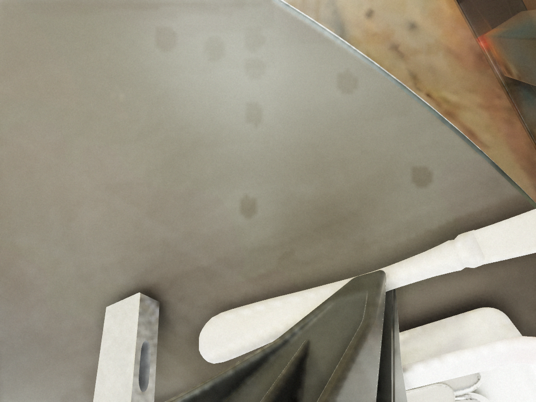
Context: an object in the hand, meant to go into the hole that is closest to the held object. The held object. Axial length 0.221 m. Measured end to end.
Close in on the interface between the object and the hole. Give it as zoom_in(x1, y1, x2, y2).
zoom_in(80, 122, 360, 402)
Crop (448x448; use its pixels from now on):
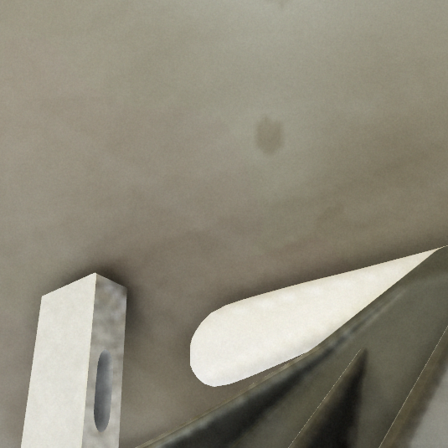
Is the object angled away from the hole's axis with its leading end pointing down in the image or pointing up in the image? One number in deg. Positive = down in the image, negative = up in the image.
-0.3
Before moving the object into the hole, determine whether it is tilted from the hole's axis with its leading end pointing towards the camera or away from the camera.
Away
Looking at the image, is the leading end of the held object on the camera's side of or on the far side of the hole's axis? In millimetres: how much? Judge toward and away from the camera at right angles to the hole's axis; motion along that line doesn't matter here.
Far side, 11 mm
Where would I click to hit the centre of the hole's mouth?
[103, 389]
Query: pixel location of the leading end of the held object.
[191, 356]
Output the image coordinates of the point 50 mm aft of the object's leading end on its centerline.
[350, 299]
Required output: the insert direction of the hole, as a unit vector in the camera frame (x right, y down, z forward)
[-0.85, 0.41, 0.35]
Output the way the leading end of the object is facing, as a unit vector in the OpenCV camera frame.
[-0.83, 0.40, 0.38]
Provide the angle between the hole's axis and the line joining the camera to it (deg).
47.8°
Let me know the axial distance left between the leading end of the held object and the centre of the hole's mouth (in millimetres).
22 mm
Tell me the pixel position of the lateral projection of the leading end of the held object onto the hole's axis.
[168, 365]
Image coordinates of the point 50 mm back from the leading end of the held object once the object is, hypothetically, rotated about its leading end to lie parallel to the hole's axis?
[352, 297]
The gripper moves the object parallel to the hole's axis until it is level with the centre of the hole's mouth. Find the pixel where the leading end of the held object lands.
[129, 378]
